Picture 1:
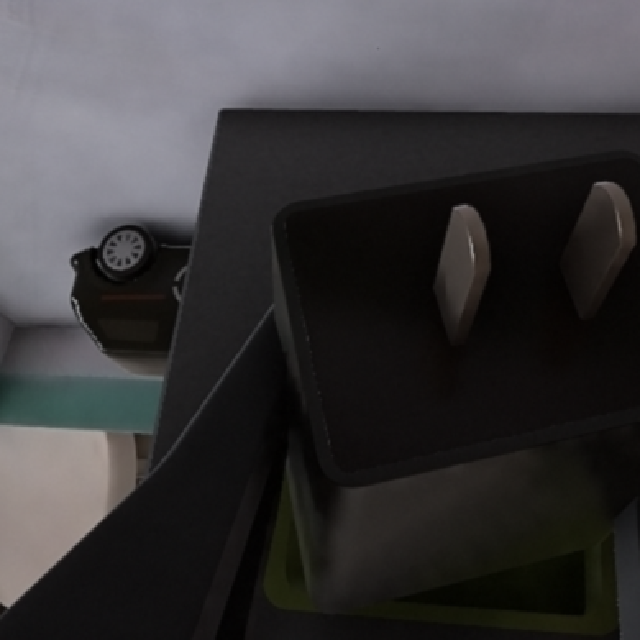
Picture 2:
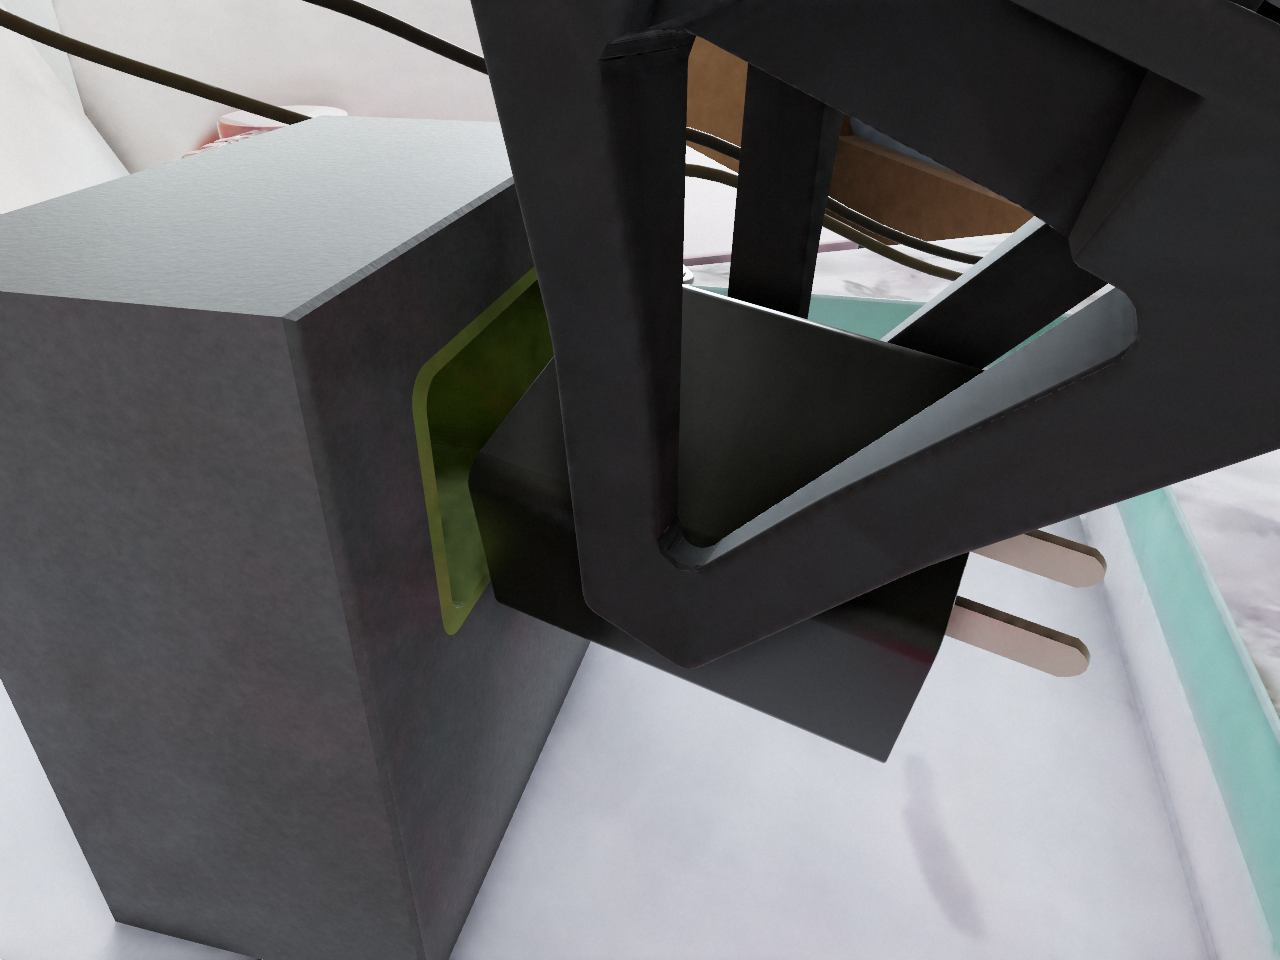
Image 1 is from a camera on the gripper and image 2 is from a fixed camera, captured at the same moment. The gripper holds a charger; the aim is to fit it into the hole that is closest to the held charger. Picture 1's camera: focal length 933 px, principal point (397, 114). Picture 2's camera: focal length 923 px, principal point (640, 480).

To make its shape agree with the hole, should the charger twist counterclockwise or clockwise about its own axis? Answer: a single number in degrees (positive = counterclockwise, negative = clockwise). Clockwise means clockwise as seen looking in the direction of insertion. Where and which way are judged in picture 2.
-19

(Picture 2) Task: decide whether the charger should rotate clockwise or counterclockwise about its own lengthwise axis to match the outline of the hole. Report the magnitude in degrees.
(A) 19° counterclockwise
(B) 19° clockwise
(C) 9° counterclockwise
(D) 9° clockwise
B

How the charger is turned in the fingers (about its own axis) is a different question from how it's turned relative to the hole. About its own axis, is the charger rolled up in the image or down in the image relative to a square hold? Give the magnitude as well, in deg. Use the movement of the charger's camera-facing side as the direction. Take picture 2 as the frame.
19° down

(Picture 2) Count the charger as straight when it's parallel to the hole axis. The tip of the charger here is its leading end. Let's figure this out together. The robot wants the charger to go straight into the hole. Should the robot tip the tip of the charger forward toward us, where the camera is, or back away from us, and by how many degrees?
Forward toward us, 5 degrees.

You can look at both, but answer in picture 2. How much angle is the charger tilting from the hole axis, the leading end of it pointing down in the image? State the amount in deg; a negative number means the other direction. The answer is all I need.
-12

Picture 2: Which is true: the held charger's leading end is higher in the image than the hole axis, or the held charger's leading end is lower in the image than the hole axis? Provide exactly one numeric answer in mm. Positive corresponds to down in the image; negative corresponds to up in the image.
0.1
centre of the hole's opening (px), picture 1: (444, 483)
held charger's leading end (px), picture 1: (438, 470)
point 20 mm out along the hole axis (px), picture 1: (435, 454)
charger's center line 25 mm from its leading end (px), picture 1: (465, 401)
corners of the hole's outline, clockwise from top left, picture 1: (309, 368), (595, 382), (603, 618), (281, 592)
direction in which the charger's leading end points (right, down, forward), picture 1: [-0.09, 0.62, 0.78]
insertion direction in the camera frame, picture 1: [0.10, 0.52, 0.85]
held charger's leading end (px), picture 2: (561, 432)
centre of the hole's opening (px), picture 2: (509, 425)
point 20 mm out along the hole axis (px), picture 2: (656, 442)
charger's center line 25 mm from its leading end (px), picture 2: (739, 494)
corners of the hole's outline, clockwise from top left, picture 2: (423, 385), (555, 262), (565, 451), (454, 619)
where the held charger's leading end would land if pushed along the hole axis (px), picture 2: (510, 426)
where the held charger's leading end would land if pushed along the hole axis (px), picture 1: (441, 480)

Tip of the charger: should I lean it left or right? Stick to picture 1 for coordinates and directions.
Right.

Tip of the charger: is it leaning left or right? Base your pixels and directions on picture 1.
Left.
